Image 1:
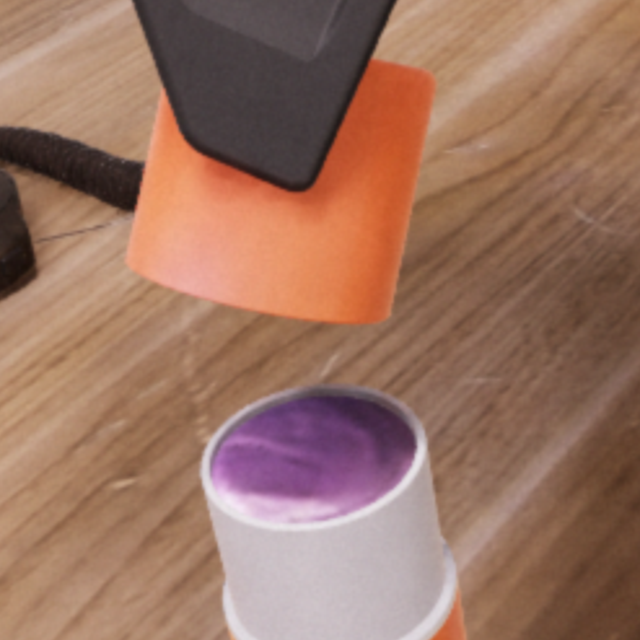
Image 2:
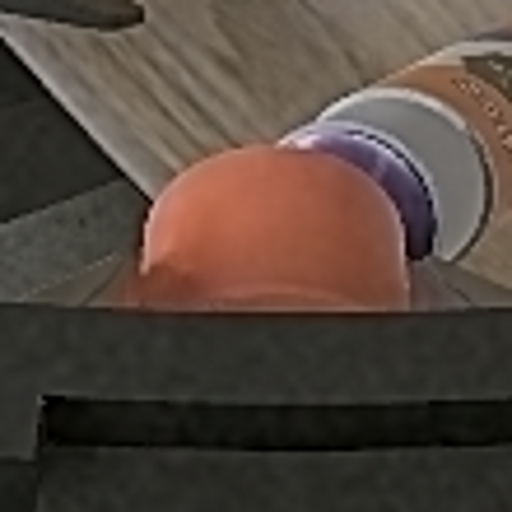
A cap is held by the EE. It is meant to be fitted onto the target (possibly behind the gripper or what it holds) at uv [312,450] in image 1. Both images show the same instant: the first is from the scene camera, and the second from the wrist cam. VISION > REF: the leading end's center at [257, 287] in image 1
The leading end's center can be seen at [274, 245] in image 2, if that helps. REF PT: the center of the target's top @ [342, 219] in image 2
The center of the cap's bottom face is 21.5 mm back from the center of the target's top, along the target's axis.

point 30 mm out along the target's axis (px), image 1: [264, 210]
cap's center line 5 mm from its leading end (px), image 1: [267, 239]
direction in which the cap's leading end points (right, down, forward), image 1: [-0.20, 0.97, 0.12]
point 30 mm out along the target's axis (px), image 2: [242, 284]
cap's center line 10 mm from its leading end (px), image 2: [274, 302]
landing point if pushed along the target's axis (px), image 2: [342, 202]
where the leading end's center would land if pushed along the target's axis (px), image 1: [292, 454]

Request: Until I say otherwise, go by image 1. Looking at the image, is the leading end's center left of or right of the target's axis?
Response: left

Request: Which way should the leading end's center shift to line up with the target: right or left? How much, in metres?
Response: 0.002 m right

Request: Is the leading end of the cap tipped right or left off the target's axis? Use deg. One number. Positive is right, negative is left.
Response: -23

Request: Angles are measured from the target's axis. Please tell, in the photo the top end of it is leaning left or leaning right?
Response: right

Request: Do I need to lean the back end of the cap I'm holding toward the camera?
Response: Yes.

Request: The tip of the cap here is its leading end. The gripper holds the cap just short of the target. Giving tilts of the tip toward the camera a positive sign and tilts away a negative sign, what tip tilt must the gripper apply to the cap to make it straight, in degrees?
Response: -21°
